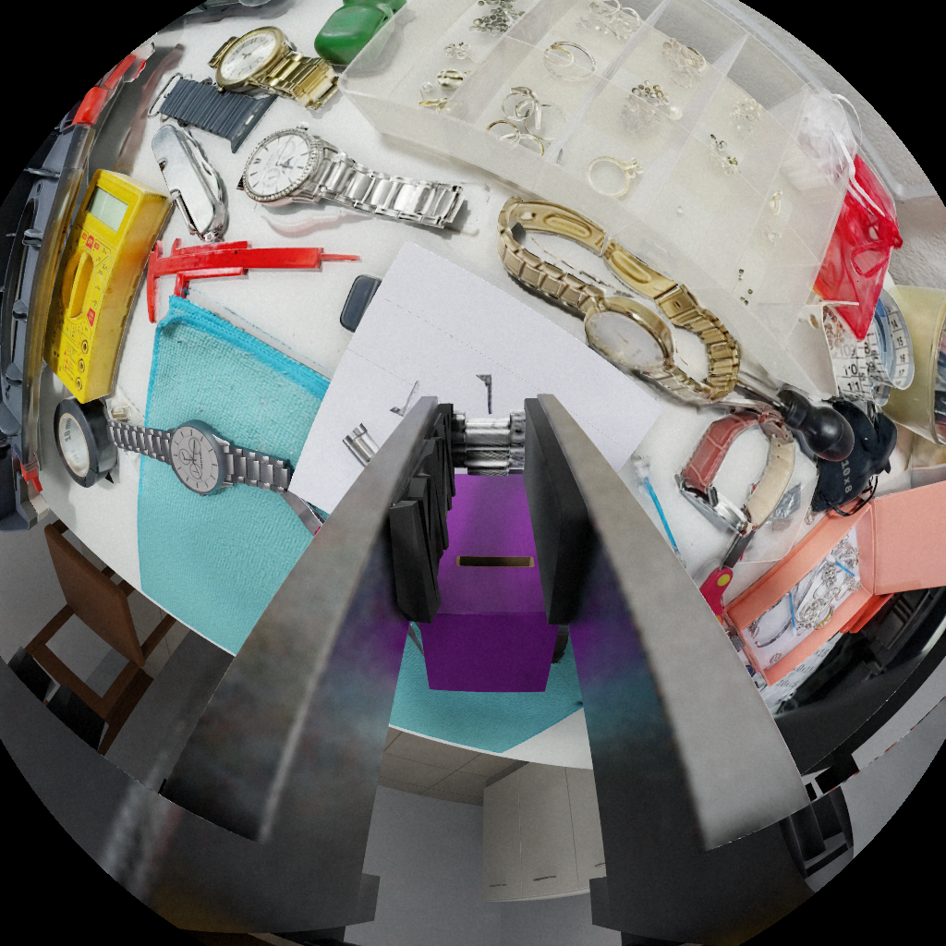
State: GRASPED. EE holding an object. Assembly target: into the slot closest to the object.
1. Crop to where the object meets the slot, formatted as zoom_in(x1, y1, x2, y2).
zoom_in(360, 370, 580, 590)
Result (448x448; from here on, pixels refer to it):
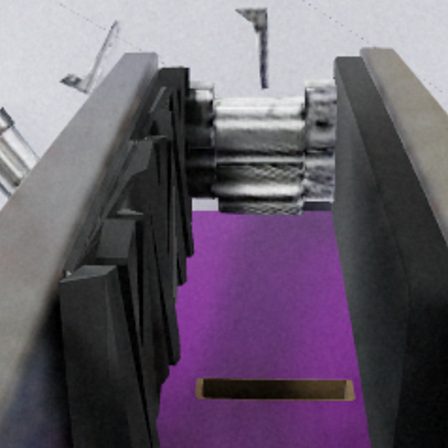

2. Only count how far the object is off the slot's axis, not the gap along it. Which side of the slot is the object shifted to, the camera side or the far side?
The far side, 2 mm.

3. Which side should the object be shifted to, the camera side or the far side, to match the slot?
The camera side, 2 mm.

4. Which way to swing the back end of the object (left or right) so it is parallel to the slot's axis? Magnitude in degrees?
right, 0.9 degrees

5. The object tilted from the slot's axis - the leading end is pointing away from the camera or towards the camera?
away

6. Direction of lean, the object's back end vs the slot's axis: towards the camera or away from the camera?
towards

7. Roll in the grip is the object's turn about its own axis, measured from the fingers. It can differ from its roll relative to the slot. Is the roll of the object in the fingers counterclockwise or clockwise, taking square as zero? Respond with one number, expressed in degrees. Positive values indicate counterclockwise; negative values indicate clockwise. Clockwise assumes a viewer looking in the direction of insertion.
-1.4
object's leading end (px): x=261, y=212
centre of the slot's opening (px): x=274, y=389
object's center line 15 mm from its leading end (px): x=259, y=89
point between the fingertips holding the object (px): x=260, y=136
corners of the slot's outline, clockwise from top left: x=203, y=378, x=346, y=380, x=348, y=399, x=200, y=398
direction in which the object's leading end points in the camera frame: [0.03, 0.88, 0.48]
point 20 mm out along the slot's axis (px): x=278, y=250
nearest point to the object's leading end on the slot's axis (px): x=279, y=218
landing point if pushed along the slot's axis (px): x=258, y=380
